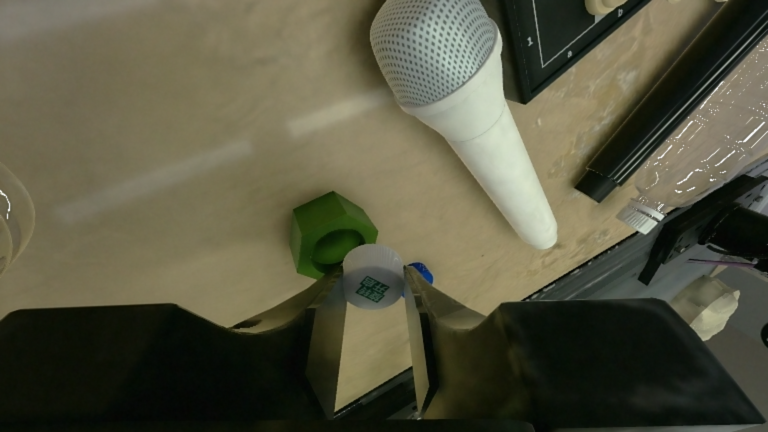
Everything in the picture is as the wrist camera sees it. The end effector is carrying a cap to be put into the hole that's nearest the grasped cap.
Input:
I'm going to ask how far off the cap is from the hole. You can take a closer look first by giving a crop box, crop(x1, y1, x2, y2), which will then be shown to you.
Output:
crop(250, 170, 420, 340)
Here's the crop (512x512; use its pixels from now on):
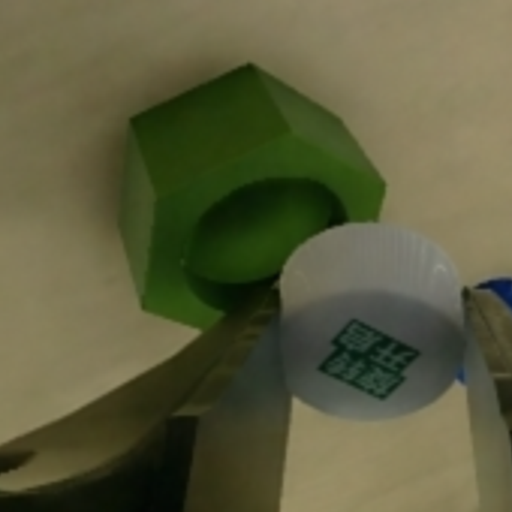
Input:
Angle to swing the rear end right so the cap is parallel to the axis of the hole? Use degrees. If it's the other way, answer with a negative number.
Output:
+21
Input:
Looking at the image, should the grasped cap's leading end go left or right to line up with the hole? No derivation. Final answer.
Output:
Left
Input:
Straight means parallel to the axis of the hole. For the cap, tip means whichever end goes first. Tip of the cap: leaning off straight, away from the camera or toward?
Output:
Away
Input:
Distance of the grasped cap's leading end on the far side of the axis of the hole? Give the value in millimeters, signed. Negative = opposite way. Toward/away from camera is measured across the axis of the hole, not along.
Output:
-0.1
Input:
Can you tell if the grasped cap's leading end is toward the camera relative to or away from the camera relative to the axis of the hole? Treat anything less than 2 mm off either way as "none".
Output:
none
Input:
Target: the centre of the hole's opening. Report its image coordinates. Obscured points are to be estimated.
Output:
[268, 248]
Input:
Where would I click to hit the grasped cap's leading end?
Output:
[369, 291]
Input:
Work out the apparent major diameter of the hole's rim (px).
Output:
175 px
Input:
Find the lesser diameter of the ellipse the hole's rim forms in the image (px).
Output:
126 px
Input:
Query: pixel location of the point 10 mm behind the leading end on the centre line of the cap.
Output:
[369, 335]
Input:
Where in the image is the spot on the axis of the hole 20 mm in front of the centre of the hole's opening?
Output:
[304, 322]
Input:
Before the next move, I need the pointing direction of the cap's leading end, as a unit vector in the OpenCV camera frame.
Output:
[-0.02, -0.55, 0.84]
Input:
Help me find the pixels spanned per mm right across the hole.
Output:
5.6
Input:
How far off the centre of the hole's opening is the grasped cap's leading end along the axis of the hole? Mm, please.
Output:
21.1 mm
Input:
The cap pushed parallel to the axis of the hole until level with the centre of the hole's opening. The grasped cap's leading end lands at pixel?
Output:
[326, 217]
